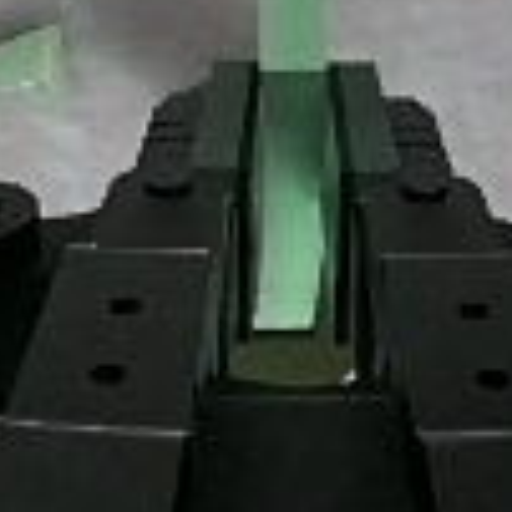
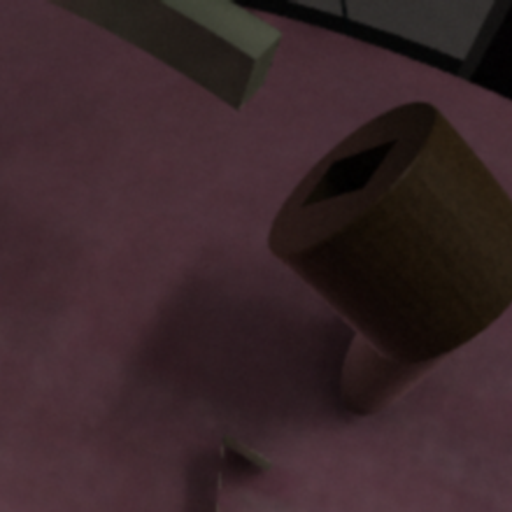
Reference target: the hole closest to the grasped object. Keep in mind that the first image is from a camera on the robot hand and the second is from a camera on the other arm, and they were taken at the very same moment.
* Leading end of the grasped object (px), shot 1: (280, 278)
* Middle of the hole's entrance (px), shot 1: (274, 276)
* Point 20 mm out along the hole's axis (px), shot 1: (272, 267)
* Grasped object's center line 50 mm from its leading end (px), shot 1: (286, 122)
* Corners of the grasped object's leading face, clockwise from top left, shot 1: (251, 230), (306, 229), (311, 327), (253, 328)
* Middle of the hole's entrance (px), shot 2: (347, 173)
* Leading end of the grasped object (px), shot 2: (259, 73)
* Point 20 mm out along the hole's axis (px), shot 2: (281, 111)
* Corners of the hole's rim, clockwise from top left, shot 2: (333, 162), (398, 138), (363, 187), (299, 207)
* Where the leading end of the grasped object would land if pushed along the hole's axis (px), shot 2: (358, 166)
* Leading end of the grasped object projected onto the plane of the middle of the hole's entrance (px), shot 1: (283, 289)

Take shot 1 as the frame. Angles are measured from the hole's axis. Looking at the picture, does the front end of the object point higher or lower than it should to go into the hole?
lower

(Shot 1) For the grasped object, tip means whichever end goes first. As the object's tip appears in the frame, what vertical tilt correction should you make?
Tip tilted up

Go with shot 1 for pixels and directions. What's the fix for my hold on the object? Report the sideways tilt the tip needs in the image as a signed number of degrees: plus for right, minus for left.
2°

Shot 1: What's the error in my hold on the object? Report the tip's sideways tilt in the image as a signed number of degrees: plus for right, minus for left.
-2°

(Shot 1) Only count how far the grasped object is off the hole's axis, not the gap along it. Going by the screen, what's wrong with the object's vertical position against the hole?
It's low

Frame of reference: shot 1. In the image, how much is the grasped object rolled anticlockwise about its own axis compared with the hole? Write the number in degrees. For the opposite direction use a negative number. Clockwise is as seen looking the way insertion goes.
1
